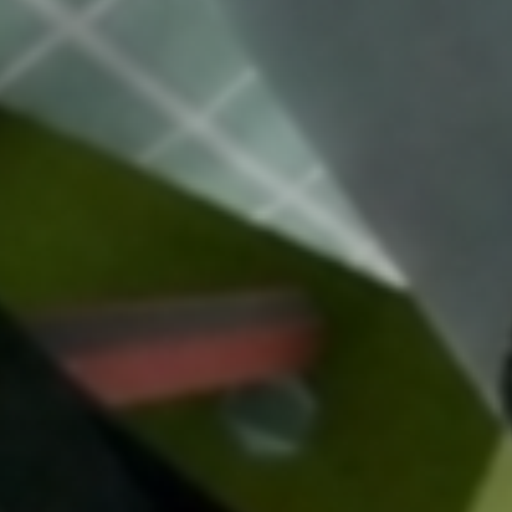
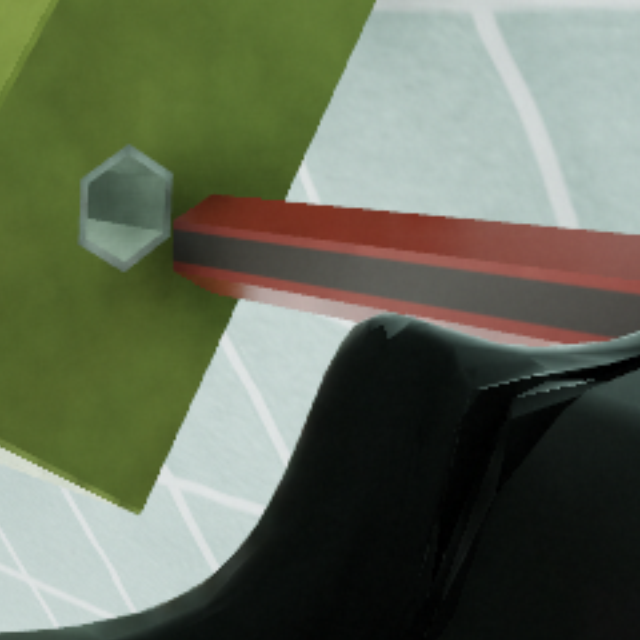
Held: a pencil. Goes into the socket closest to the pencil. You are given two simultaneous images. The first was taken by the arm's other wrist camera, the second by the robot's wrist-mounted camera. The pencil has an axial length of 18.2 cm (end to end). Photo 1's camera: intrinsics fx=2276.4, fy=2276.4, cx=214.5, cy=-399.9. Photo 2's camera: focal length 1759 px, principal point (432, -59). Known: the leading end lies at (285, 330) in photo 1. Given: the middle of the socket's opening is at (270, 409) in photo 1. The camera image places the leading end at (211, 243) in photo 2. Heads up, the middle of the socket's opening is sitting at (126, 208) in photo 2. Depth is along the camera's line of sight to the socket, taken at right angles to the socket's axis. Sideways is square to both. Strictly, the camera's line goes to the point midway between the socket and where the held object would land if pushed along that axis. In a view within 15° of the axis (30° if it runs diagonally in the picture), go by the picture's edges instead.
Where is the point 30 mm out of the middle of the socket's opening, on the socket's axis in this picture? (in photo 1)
(161, 352)
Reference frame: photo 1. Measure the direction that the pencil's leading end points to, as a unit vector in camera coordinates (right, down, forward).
[0.35, 0.25, 0.90]
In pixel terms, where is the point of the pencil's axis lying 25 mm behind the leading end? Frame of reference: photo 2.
(368, 266)
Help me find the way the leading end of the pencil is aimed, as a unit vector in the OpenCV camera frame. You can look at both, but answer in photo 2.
[-0.54, 0.08, 0.84]
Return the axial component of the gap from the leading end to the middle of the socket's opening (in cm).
0.3
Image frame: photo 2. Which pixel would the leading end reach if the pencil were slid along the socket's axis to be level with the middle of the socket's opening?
(186, 238)
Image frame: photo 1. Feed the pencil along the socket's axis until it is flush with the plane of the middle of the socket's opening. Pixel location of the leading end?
(296, 337)
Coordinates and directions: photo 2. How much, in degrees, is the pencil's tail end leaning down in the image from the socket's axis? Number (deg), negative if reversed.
-0.8
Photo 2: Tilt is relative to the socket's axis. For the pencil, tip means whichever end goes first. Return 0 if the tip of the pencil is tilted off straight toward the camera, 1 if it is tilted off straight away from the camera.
1
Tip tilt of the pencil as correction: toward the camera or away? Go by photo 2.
As correction, the tip should be tilted 12.4° toward the camera.
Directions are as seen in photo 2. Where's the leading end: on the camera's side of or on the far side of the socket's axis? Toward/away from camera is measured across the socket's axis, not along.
far side
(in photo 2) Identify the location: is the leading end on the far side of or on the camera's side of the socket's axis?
far side
